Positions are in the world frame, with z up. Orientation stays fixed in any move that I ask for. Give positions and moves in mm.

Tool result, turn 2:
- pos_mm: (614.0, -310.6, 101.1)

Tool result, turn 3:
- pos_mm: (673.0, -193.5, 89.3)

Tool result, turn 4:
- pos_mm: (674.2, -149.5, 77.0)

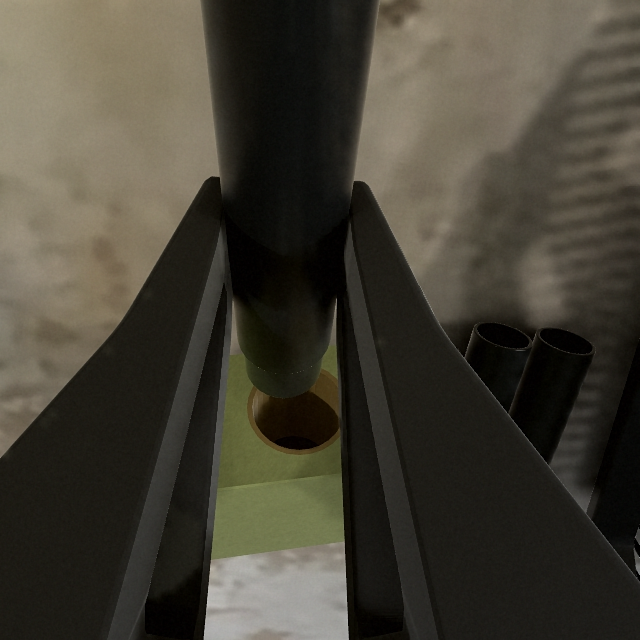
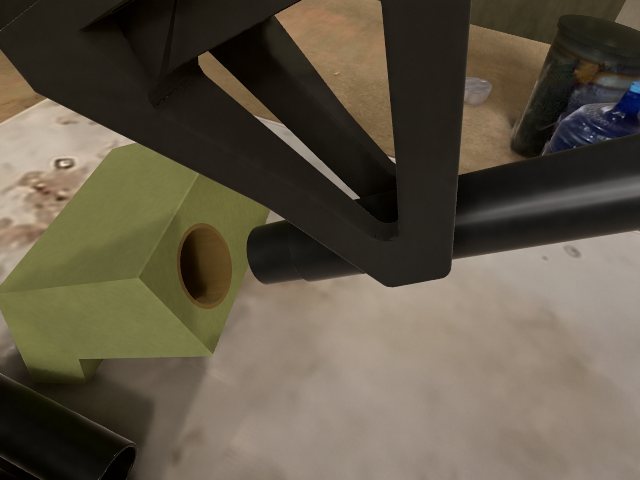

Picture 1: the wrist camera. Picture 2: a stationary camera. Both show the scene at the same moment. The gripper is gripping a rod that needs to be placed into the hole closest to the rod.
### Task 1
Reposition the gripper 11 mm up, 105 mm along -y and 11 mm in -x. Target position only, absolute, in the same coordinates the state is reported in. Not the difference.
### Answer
(663.2, -254.5, 88.0)
